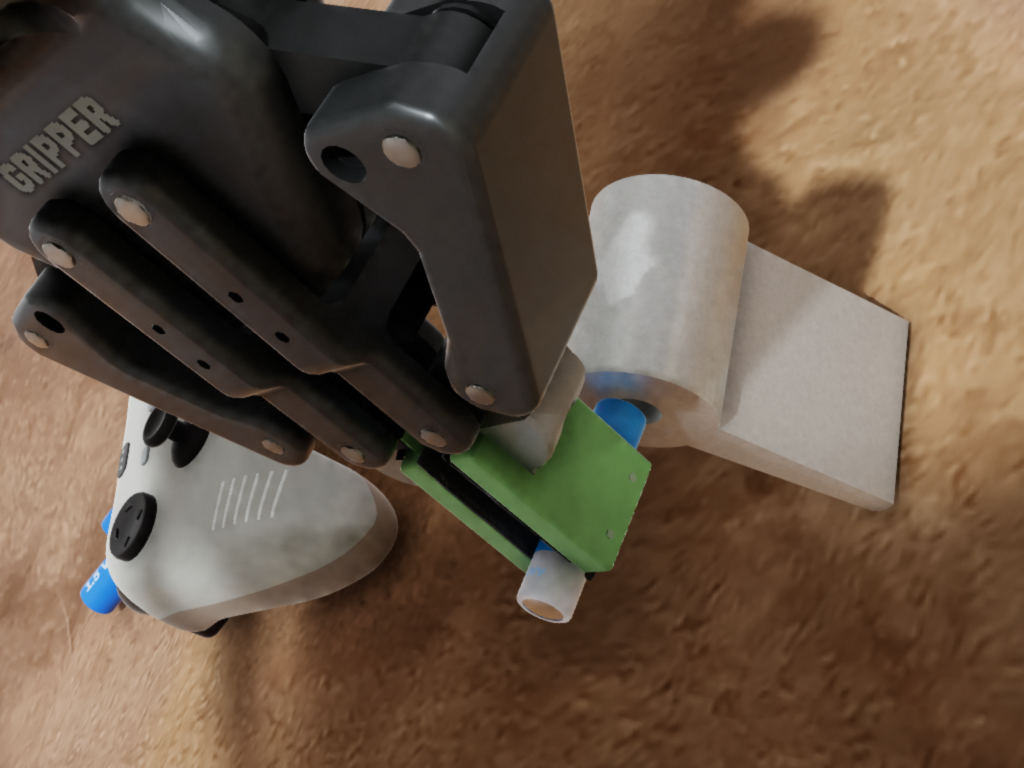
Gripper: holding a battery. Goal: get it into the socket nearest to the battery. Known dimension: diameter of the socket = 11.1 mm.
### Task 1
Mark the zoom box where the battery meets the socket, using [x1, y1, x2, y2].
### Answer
[520, 330, 660, 470]
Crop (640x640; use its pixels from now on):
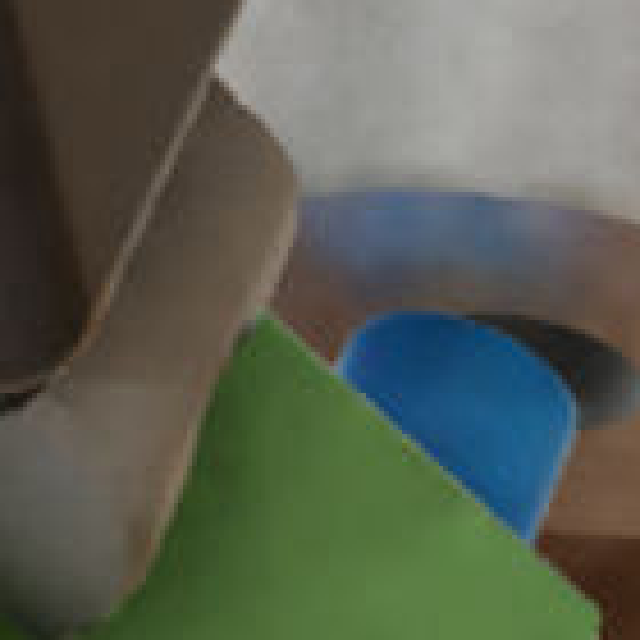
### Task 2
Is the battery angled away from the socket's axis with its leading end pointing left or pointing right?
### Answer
right
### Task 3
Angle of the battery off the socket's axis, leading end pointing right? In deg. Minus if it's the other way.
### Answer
+9.5
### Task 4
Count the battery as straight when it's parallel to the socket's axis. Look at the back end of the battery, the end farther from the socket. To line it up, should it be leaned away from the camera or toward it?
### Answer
Away
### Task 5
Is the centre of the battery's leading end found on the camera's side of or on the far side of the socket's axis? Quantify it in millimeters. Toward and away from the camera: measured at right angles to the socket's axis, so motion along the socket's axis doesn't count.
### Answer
4 mm to the camera's side
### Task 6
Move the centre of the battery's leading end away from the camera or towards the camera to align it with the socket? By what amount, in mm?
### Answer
4 mm away
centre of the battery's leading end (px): x=473, y=357
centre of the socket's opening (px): x=521, y=372
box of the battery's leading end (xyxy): [359, 285, 587, 427]
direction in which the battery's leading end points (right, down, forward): [0.37, -0.80, 0.48]
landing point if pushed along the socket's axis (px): x=479, y=325
